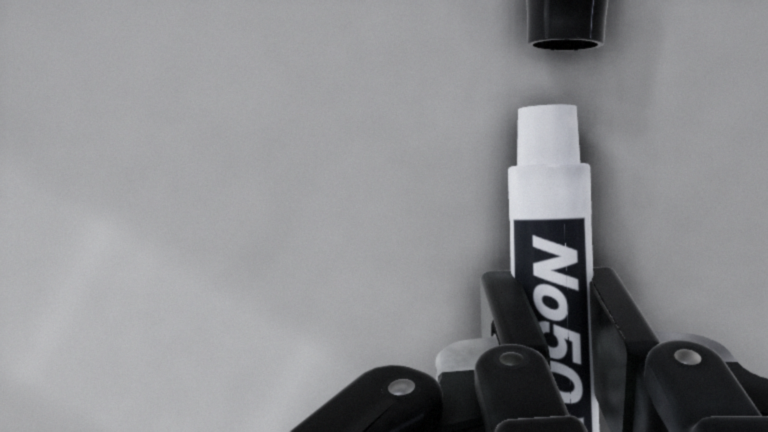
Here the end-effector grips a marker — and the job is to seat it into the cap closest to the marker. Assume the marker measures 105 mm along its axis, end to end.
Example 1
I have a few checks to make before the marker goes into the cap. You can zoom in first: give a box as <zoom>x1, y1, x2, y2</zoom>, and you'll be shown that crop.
<zoom>378, 0, 768, 390</zoom>
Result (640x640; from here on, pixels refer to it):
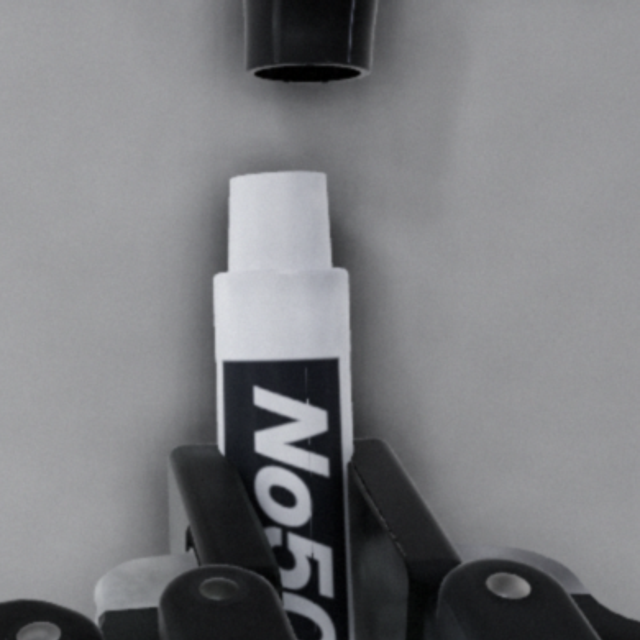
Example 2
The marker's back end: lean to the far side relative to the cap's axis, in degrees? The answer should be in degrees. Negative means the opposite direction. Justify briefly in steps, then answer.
If it were straight, the marker would be seen about 85° from end-on
It's seen about 84° from end-on
Its back end leans 85 - 84 = 1° to the near side, so its leading end points to the far side
Answer: -1
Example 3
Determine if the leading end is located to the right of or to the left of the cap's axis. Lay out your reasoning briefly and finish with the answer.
Leading end at x=277, y=177, cap at x=306, y=73
Gap along the axis ≈ 13.1 mm
Pushed straight in, it lands at x=281, y=74
Its miss has a component of 25.3 px left
Scale that way ≈ 8.05 px/mm
Offset = 25.3 / 8.05 = 3.1 mm
Answer: Left
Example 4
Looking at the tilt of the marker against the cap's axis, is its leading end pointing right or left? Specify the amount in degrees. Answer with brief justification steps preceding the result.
Leading end at x=277, y=177
50 mm back along its center line: x=288, y=566
If it were straight, that would be at x=261, y=563
The difference has a component of 27.4 px right
At about 7.91 px/mm, that's 27.4 / 7.91 = 3.5 mm
Its back end leans asin(3.5 / 50) = 4° that way, so its leading end points left
Answer: 4 degrees left
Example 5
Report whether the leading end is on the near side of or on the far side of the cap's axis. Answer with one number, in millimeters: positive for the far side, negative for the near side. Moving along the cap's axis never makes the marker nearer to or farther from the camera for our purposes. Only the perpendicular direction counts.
0.1
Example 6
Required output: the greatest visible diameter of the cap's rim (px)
107
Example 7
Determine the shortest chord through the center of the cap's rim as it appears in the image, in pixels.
17
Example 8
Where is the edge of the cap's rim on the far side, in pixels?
x=306, y=82
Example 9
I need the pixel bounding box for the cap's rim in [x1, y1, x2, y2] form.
[253, 64, 361, 82]
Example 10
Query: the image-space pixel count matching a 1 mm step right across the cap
8.1
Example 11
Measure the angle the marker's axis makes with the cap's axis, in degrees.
4
